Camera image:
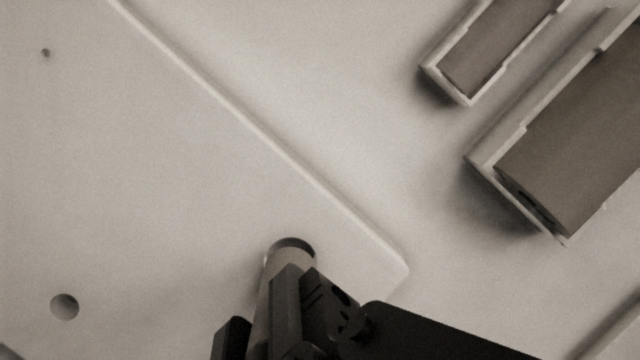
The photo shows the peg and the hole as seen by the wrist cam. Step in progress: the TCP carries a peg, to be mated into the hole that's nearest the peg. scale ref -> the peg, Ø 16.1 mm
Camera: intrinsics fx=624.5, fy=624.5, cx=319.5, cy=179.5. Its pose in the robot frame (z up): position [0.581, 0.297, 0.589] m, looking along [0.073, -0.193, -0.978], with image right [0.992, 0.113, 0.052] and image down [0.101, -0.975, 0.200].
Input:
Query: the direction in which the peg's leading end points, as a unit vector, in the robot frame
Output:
[0.05, 0.15, -0.99]
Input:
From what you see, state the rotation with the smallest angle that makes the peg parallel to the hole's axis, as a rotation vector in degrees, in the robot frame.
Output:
[-8, 3, 0]
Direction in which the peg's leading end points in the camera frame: [0.02, -0.34, 0.94]
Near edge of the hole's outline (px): [290, 237]
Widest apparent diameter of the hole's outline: 53 px
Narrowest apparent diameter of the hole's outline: 50 px
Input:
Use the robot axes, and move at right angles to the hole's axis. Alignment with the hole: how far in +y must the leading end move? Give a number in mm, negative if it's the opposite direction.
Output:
0
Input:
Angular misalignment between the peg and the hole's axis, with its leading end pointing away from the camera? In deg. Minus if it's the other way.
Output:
-8
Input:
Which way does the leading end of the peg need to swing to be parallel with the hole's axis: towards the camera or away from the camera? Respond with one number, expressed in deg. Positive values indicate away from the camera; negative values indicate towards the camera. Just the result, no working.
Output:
8
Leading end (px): [290, 269]
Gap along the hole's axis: 5 mm
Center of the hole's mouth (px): [290, 263]
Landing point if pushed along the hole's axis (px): [290, 264]
